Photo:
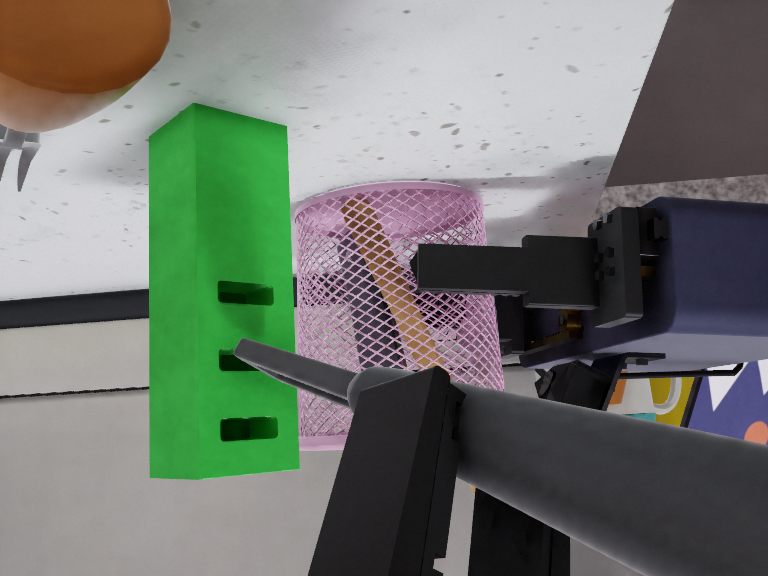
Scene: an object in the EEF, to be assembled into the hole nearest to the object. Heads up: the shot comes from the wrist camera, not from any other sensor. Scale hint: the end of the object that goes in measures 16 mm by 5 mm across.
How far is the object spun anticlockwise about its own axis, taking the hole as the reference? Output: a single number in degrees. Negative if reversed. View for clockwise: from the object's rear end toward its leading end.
-27

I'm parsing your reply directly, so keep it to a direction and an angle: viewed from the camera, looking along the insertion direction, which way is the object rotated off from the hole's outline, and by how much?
clockwise 27°

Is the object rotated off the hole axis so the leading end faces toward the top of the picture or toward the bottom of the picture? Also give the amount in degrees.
Up, 13 degrees

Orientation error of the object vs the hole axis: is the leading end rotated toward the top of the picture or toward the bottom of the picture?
Up

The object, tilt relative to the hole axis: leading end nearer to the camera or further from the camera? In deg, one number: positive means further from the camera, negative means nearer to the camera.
10

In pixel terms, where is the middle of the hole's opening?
[248, 359]

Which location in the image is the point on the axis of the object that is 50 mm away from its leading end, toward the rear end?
[360, 395]

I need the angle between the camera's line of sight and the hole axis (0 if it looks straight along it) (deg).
31 degrees

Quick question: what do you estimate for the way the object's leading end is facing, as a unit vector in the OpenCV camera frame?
[-0.55, -0.07, 0.83]

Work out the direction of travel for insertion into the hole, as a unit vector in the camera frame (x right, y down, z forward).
[-0.65, 0.17, 0.74]

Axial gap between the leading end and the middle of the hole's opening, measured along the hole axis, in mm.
4.9 mm

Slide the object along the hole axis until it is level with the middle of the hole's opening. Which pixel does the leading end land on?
[247, 360]

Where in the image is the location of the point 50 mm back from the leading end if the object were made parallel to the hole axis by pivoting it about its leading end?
[386, 332]

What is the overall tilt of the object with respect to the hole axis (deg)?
16 degrees
